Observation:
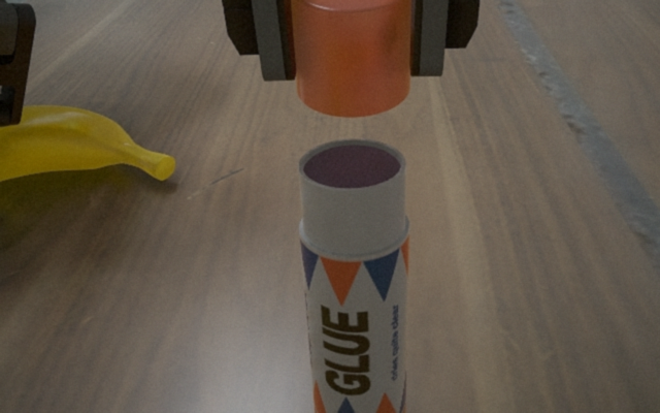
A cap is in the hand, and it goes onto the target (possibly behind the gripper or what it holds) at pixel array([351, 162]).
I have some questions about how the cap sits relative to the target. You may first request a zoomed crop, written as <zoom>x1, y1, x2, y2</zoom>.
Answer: <zoom>220, 0, 510, 290</zoom>
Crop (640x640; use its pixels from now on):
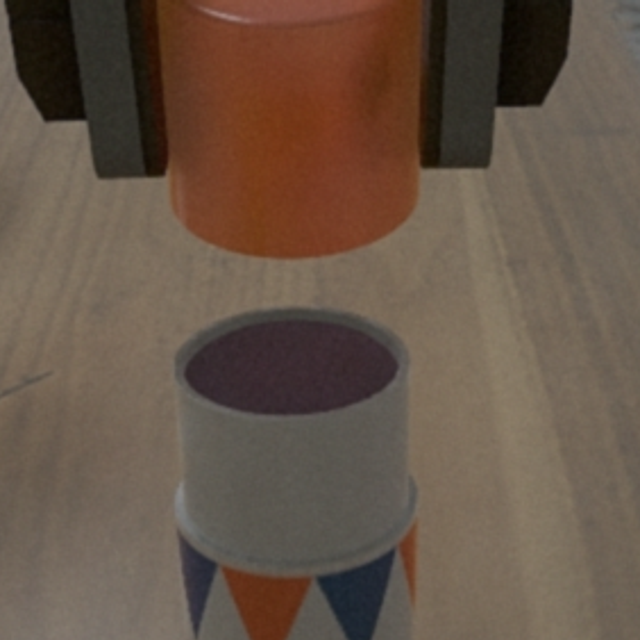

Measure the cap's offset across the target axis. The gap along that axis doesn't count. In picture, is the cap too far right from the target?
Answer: Yes

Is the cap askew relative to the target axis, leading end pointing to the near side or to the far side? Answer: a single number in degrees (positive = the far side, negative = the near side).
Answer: 8

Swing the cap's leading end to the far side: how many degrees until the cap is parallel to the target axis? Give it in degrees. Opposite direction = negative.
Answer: -8

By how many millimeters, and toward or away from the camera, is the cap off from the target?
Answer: 15.8 mm away from the camera.

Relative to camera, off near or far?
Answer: Far

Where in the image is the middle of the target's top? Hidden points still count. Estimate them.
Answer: (290, 358)

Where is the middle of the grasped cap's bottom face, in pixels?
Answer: (294, 191)

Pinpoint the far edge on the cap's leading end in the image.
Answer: (292, 131)

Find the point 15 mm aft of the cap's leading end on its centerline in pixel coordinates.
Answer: (290, 63)

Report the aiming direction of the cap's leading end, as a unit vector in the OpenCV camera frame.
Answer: [0.05, 0.76, 0.65]

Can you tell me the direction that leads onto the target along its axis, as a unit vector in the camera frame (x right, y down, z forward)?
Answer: [0.05, 0.85, 0.53]

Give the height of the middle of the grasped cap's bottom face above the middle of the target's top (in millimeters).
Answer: 12.0

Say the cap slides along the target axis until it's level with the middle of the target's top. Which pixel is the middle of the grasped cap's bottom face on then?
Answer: (297, 291)

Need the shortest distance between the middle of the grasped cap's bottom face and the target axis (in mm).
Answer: 15.8
